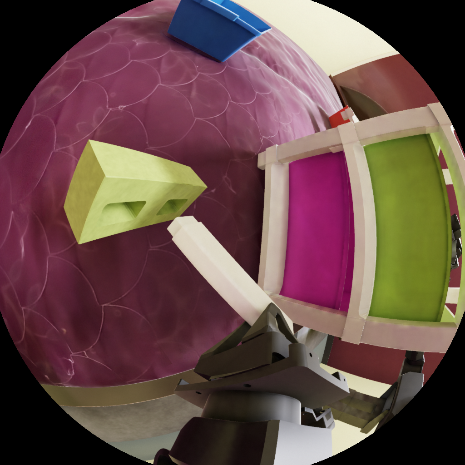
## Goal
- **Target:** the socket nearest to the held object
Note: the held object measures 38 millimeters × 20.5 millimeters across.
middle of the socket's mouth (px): (172, 206)
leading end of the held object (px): (180, 222)
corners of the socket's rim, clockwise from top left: (168, 199), (188, 198), (176, 212), (155, 215)
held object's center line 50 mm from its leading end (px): (213, 260)
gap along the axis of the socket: 18.0 mm
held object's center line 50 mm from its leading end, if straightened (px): (212, 261)
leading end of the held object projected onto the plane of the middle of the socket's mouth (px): (170, 208)
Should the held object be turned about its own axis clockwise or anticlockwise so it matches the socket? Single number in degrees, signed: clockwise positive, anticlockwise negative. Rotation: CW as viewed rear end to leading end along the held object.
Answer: -2
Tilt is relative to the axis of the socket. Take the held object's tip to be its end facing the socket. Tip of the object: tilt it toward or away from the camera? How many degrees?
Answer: Toward, 4°
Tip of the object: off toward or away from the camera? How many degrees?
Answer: Away, 4°
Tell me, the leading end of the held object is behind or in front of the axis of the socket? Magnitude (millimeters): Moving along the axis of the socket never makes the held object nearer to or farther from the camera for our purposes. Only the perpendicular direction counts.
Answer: Unclear from this view: somewhere between 11.0 mm in front and 2.0 mm behind. A closer look or another angle would help.
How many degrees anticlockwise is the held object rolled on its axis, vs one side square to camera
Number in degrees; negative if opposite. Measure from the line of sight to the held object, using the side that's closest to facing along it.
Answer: 27
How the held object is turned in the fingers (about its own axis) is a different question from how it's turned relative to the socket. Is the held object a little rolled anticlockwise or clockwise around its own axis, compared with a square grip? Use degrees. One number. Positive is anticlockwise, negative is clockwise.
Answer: -3
